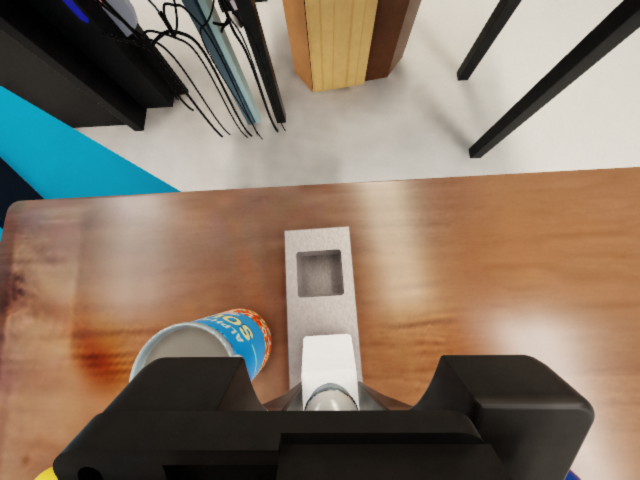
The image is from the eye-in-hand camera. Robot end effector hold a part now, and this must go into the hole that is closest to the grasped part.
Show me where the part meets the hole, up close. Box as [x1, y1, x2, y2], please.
[250, 260, 410, 420]
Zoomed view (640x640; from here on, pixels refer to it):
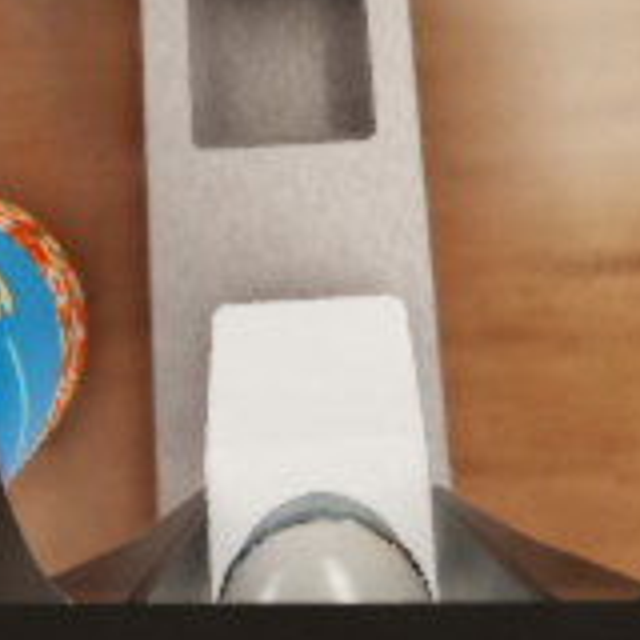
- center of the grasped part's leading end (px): [314, 396]
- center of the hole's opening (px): [302, 441]
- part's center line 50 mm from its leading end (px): [322, 551]
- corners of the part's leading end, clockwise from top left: [214, 304], [402, 292], [417, 491], [225, 503]
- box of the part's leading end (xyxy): [214, 292, 417, 503]
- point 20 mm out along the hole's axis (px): [298, 487]
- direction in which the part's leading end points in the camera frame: [0.02, 0.11, 0.99]
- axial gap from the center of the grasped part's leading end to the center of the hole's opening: 3 mm
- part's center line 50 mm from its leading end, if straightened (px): [309, 522]
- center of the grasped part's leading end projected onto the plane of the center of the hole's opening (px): [314, 391]
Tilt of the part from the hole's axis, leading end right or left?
left
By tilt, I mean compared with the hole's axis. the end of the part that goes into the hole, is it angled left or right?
left
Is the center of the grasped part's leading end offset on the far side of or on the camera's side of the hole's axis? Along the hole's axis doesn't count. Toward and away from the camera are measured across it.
camera's side
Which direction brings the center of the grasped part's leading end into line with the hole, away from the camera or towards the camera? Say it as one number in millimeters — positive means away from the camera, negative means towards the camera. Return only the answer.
9
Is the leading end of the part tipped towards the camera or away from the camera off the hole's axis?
towards
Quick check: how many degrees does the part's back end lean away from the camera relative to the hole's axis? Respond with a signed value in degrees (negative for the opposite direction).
4
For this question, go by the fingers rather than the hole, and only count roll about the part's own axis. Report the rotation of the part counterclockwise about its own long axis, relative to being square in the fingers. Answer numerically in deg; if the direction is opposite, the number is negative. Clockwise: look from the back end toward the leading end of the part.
3
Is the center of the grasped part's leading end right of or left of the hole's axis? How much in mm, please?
right, 2 mm
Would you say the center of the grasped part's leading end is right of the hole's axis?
yes
